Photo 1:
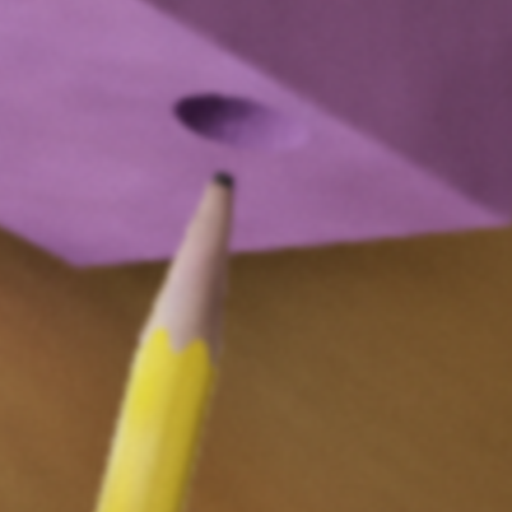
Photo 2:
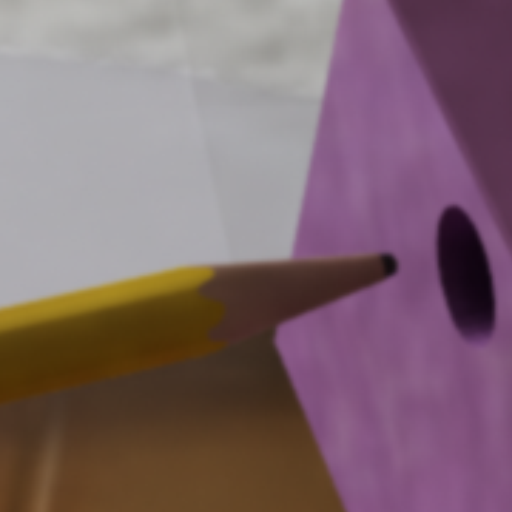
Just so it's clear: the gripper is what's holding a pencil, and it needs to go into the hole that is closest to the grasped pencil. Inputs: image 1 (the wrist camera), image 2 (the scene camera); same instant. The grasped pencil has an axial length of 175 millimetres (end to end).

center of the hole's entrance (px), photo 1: (240, 123)
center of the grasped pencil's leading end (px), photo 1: (225, 172)
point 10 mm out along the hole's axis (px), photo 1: (214, 229)
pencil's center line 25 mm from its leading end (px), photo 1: (151, 447)
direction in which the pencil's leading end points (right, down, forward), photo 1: [0.22, -0.90, 0.38]
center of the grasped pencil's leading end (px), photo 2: (398, 263)
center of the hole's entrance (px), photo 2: (465, 277)
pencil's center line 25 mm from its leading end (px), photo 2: (102, 333)
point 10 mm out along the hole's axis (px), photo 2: (352, 303)
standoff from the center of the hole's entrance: 5.6 mm
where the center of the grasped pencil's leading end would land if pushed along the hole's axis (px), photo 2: (460, 248)
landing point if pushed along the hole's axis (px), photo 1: (240, 113)

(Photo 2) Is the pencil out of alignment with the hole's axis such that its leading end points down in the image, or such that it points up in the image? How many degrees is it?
0°

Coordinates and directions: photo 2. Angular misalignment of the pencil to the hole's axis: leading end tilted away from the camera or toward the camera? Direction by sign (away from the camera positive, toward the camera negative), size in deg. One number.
-1

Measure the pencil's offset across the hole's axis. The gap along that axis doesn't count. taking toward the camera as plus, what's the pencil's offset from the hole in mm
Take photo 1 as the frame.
+2.4 mm

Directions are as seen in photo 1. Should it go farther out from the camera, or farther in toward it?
Farther out from the camera, 2.4 mm.
